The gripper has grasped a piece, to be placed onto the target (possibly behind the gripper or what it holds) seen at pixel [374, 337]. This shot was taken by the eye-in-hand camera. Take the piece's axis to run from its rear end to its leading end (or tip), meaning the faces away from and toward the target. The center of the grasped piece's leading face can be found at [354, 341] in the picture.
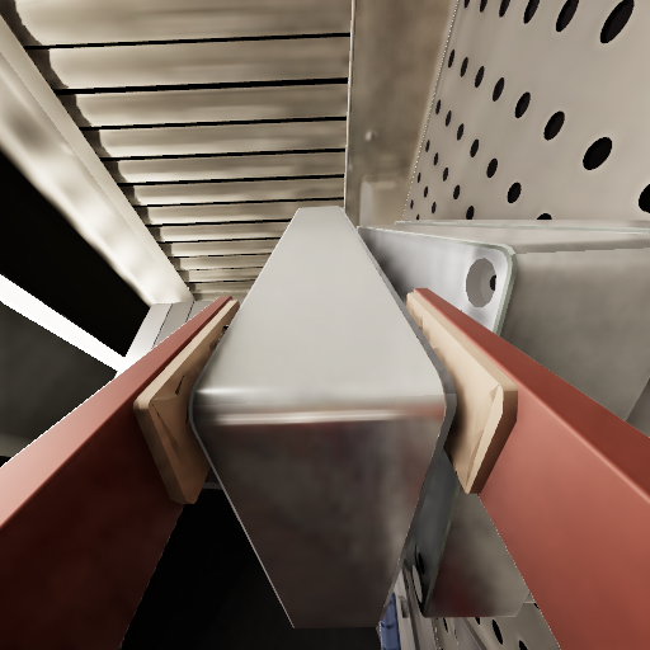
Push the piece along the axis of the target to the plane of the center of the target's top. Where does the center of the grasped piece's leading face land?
[377, 340]
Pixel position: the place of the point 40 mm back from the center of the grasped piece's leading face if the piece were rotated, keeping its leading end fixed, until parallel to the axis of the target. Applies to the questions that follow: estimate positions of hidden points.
[300, 343]
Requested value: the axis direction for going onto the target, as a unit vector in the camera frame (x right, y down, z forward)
[1.00, -0.04, 0.00]
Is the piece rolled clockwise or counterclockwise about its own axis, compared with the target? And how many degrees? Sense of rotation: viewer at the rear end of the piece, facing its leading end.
clockwise, 9 deg
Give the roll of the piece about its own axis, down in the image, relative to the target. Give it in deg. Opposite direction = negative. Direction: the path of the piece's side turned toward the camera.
9
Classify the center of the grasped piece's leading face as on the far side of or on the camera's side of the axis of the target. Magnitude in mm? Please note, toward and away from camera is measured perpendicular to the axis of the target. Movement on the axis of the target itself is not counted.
Hard to tell from this view: somewhere between 28.0 mm to the camera's side and 7.0 mm to the camera's side. A closer look or another angle would help.
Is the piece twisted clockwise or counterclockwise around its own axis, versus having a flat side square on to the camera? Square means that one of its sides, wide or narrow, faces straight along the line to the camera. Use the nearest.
clockwise
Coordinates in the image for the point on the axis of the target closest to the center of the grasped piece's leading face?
[352, 338]
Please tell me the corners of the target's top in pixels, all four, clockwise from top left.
[355, 225], [518, 245], [422, 623], [354, 350]
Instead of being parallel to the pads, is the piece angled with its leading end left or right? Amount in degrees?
right, 90 deg
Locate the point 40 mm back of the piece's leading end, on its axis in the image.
[300, 344]
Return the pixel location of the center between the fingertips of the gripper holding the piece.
[324, 332]
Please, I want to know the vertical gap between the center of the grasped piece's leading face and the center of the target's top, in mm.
17.0 mm
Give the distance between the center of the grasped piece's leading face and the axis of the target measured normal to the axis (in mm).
10.1 mm
